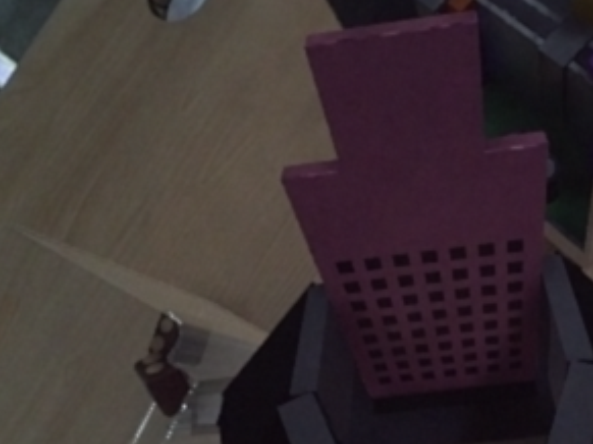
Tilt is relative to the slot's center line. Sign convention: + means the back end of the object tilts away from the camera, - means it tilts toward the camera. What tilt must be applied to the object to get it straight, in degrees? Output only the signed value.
-2
